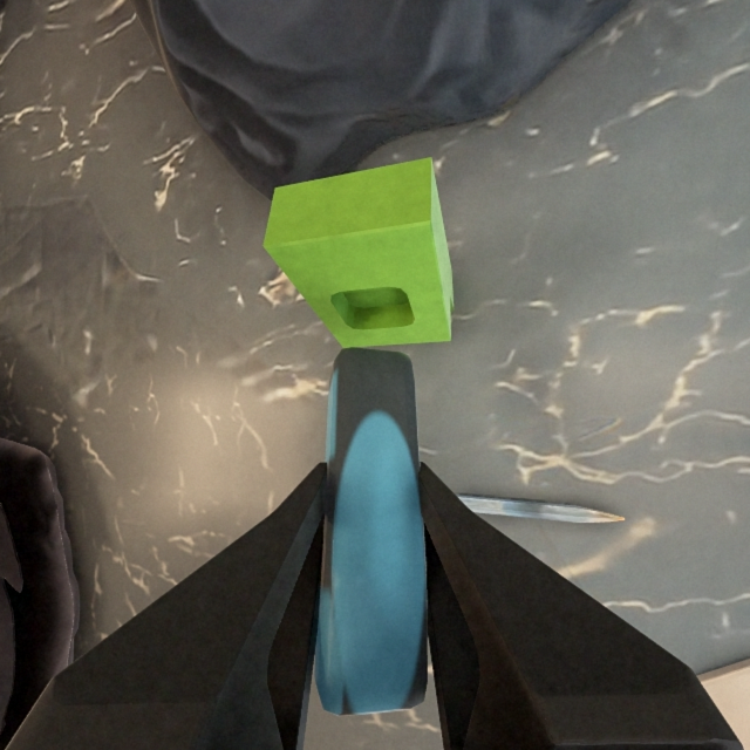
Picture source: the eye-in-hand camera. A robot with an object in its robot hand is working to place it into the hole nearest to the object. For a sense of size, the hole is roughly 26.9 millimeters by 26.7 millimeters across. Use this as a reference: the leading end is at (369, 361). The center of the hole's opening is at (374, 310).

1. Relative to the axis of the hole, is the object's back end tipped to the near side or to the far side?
near side
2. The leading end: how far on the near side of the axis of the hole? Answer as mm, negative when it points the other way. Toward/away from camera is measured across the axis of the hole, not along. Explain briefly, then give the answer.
Leading end at (369, 361), hole at (374, 310)
Gap along the axis ≈ 18.9 mm
Pushed straight in, it lands at (373, 313)
Its miss has a component of 3.4 px to the far side
Scale that way ≈ 1.43 px/mm
Offset = 3.4 / 1.43 = 2.4 mm
So: -2.4
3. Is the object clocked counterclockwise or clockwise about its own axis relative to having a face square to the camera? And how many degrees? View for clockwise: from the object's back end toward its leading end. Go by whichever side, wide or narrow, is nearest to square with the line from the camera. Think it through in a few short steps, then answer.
Across its leading end, its midline runs from (336, 358) to (401, 364)
Square to the camera, that would run from (336, 361) to (403, 361)
So it's rolled about 12° clockwise
So: clockwise, 12°
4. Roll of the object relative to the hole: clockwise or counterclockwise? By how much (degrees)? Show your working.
Across its leading end, its midline runs from (336, 358) to (401, 364)
Matched to the hole, that would run from (338, 365) to (402, 356)
So it's rolled about 27° clockwise
So: clockwise, 27°
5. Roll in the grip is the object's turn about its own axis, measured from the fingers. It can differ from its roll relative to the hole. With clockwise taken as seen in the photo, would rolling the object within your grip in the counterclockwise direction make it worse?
No
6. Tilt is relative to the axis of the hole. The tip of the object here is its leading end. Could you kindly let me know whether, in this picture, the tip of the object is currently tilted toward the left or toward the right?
The tip is tilted toward the left.
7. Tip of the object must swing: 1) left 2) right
2
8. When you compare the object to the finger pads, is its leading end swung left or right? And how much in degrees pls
0°
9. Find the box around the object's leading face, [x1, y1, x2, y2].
[333, 341, 410, 377]
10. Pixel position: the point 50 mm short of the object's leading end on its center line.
(370, 515)
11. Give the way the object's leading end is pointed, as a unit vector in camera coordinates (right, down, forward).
[-0.01, -0.89, 0.45]
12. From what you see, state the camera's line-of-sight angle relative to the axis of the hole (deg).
59°
